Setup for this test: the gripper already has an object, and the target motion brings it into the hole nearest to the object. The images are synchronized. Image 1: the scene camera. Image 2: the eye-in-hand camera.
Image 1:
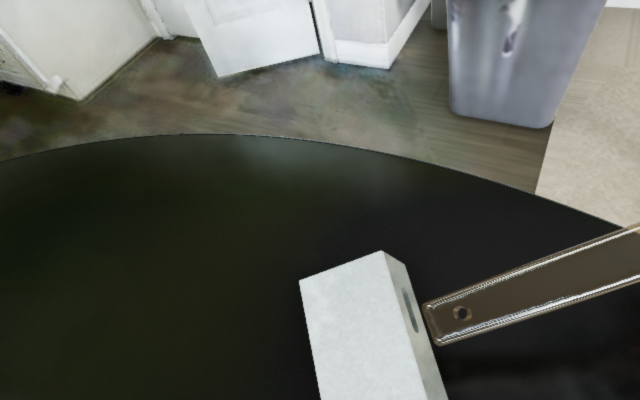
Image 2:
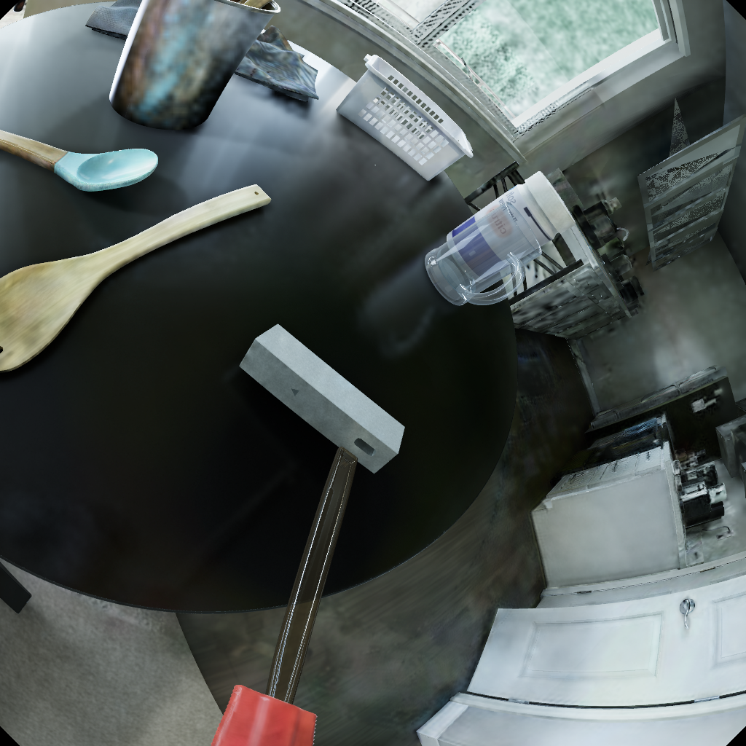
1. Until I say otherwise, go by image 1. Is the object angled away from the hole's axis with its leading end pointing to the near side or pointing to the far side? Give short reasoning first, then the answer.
If it were straight, the object would be seen about 78° from end-on
It's seen about 71° from end-on
Its tail end leans 78 - 71 = 7° to the near side, so its leading end points to the far side
Final answer: far side
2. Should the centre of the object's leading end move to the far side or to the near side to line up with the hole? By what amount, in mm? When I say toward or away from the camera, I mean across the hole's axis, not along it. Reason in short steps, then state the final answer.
Image 1: leading end at (428, 325), hole at (409, 308)
Image 2: leading end at (347, 453), hole at (365, 447)
Let g be the gap along the axis, d the offset away from image 1's camera, and s the offset downward in image 1
s ≈ 7.4 mm
In image 1 it looks 4.4 mm out along the axis: 0.97 g + 0.24 d - 0.01 s = 4.4
In image 2 it looks 8.4 mm out along the axis: 0.62 g + 0.77 d - 0.18 s = 8.4
Solving: g = 1.9 mm, d = 11.1 mm
Final answer: near side, 11.1 mm
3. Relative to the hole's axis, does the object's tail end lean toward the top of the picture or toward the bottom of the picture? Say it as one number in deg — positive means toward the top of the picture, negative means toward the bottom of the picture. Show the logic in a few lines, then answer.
Leading end at (428, 325)
50 mm back along its center line: (571, 274)
If it were straight, that would be at (575, 283)
The difference has a component of 10.8 px toward the top of the picture
At about 3.4 px/mm, that's 10.8 / 3.4 = 3.2 mm
Its tail end leans asin(3.2 / 50) = 4° that way, so its leading end points toward the bottom of the picture
Final answer: +4
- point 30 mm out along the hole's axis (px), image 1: (495, 282)
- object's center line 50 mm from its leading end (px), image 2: (335, 498)
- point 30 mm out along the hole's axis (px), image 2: (354, 474)
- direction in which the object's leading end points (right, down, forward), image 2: [0.09, -0.34, 0.94]
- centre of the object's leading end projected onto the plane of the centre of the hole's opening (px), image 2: (348, 451)
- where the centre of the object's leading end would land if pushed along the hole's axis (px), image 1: (423, 326)
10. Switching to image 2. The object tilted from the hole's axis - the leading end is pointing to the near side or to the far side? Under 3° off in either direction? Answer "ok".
far side
